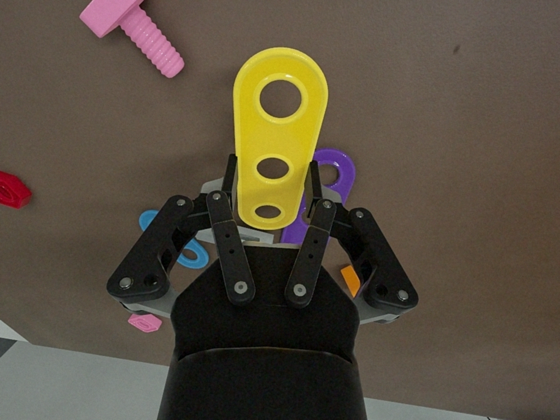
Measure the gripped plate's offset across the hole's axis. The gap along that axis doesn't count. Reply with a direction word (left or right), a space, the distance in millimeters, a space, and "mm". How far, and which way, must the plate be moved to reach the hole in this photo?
left 31 mm
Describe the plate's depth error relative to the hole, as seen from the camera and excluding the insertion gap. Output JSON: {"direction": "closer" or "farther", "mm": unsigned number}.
{"direction": "closer", "mm": 6}
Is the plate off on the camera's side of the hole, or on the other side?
the camera's side
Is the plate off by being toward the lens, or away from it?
Toward the lens, 6 mm.
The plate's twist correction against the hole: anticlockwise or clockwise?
The twist correction is clockwise.
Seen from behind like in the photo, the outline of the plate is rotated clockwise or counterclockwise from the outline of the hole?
counterclockwise
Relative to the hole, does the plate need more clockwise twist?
Yes.
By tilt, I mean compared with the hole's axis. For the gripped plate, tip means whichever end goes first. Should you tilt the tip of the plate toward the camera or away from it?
away
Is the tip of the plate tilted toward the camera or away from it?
toward
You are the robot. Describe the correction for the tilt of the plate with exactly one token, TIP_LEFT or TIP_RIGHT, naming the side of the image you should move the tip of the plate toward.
TIP_RIGHT
